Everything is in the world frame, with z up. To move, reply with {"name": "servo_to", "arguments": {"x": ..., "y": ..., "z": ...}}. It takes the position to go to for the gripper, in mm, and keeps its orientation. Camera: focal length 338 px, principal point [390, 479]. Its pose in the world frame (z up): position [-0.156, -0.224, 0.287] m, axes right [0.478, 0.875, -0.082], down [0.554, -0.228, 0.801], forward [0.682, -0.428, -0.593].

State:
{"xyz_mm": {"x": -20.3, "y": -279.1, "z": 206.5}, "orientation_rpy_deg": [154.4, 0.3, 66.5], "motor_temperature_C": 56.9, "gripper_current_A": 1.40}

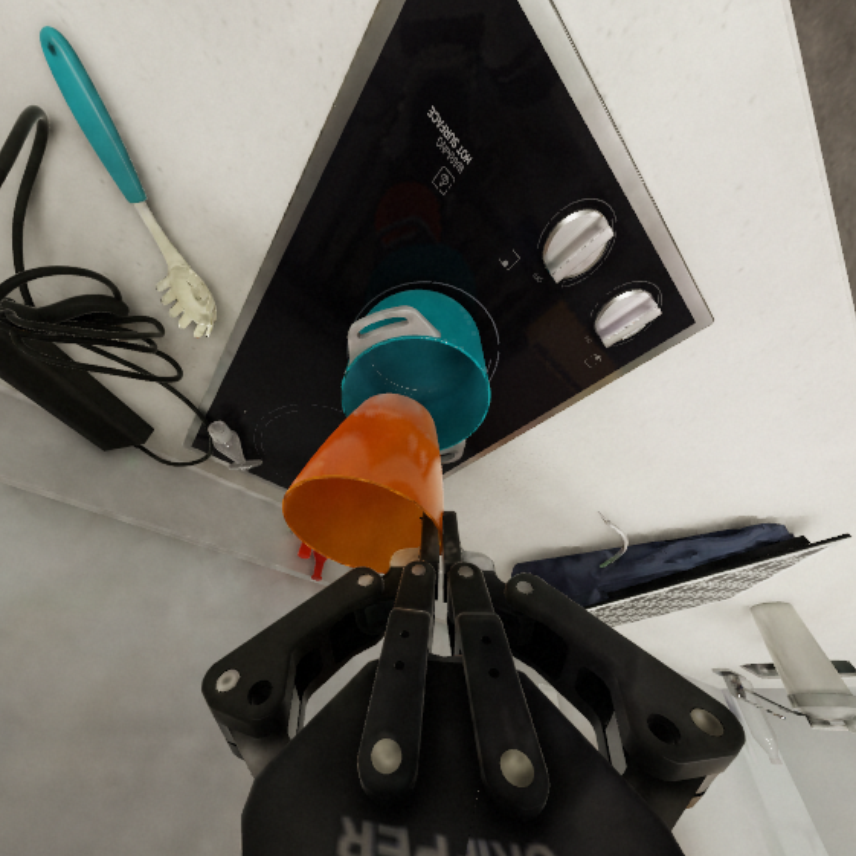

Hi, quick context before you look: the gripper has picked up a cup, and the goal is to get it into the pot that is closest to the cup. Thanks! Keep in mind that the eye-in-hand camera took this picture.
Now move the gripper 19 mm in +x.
{"name": "servo_to", "arguments": {"x": -1.3, "y": -279.1, "z": 206.5}}
